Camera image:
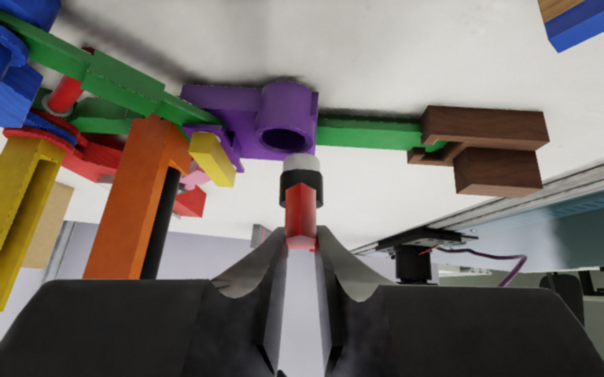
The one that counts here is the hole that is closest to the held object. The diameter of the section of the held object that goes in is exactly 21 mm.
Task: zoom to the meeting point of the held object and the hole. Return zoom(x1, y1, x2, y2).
zoom(180, 90, 370, 280)
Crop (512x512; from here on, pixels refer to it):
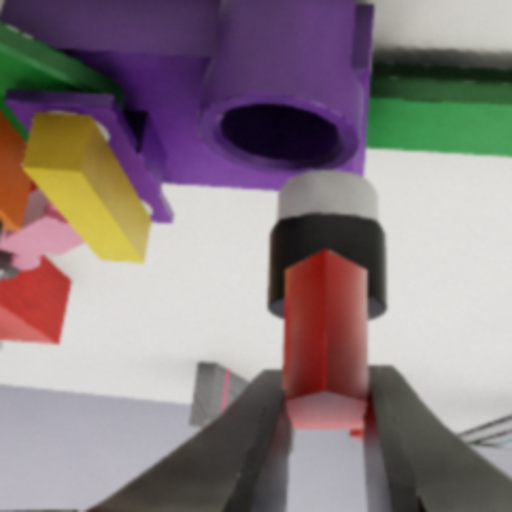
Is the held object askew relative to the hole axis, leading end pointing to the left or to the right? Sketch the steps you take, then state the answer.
Leading end at (328,189)
30 mm back along its center line: (327,328)
If it were straight, that would be at (315,327)
The difference has a component of 11.3 px to the right
At about 5.09 px/mm, that's 11.3 / 5.09 = 2.2 mm
Its rear end leans asin(2.2 / 30) = 4° that way, so its leading end points to the left
Answer: Left
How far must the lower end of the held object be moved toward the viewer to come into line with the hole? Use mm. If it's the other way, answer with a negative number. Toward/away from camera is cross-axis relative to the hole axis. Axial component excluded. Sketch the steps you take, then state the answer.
Leading end at (328,189), hole at (278,139)
Gap along the axis ≈ 8.7 mm
Pushed straight in, it lands at (331,152)
Its miss has a component of 6.9 px away from the viewer
Scale that way ≈ 2.26 px/mm
Offset = 6.9 / 2.26 = 3.1 mm
Answer: 3.1
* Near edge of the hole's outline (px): (279,105)
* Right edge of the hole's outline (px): (342,146)
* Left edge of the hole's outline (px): (214,132)
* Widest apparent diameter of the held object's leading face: 97 px
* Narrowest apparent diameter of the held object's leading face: 41 px
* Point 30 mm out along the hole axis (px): (263,275)
